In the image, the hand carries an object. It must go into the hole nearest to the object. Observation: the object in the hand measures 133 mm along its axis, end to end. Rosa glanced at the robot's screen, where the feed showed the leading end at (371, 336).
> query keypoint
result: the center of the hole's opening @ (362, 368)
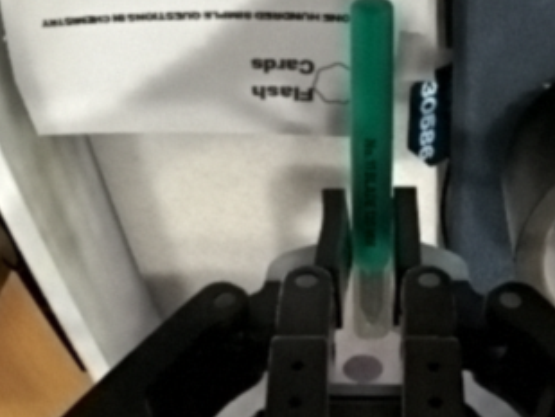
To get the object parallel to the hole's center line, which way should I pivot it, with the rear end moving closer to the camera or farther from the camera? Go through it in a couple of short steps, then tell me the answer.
If it were straight, the object would be seen about 41° from end-on
It's seen about 34° from end-on
Its rear end leans 41 - 34 = 7° closer to the camera, so its leading end points farther from the camera
Answer: Farther
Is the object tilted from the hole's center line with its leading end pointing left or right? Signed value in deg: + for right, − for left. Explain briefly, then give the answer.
Leading end at (371, 336)
50 mm back along its center line: (371, 246)
If it were straight, that would be at (371, 231)
The difference has a component of 0.5 px right
At about 3.22 px/mm, that's 0.5 / 3.22 = 0.2 mm
Its rear end leans asin(0.2 / 50) = 0° that way
Answer: 0
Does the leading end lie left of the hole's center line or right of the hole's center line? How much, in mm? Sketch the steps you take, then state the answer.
Leading end at (371, 336), hole at (362, 368)
Gap along the axis ≈ 18.9 mm
Pushed straight in, it lands at (371, 368)
Its miss has a component of 8.8 px right
Scale that way ≈ 2.56 px/mm
Offset = 8.8 / 2.56 = 3.4 mm
Answer: Right, 3.4 mm
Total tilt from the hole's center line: 8°
